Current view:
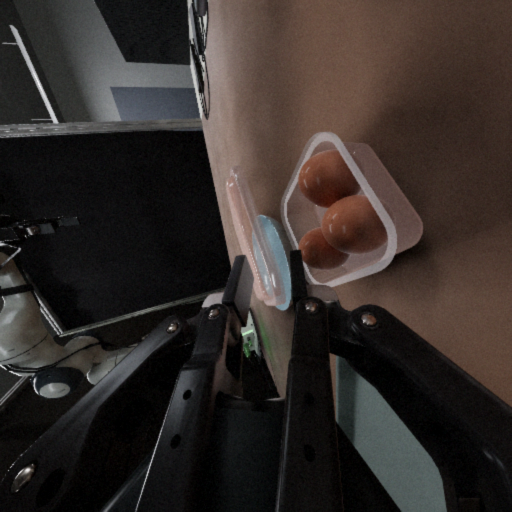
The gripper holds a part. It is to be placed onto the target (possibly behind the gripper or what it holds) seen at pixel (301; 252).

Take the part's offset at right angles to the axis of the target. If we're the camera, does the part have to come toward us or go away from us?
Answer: toward us
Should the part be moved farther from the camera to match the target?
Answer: No
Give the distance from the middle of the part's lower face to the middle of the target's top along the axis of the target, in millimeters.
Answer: 35
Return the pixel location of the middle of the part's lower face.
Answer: [257, 245]
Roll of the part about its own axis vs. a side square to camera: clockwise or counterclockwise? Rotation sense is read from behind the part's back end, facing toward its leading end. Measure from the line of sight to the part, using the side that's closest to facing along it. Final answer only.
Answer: Counterclockwise
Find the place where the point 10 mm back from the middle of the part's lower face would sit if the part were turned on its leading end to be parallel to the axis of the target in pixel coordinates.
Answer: [246, 247]
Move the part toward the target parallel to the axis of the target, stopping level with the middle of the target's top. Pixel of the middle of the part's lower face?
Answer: [293, 237]
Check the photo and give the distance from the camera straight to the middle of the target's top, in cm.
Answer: 15.3 cm
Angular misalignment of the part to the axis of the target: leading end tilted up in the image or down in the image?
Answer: Up
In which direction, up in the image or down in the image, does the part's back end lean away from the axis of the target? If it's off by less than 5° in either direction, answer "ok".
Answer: ok
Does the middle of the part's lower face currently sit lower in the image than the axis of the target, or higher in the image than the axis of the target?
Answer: Higher
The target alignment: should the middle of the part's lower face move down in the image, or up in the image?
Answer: Down
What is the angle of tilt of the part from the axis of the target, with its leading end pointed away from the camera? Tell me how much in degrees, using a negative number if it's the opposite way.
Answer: -8
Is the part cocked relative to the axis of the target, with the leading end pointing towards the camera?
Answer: Yes
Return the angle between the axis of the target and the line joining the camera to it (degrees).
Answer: 61
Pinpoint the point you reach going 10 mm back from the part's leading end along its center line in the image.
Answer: [246, 248]
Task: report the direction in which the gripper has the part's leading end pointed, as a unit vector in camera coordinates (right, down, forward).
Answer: [0.95, -0.29, 0.11]
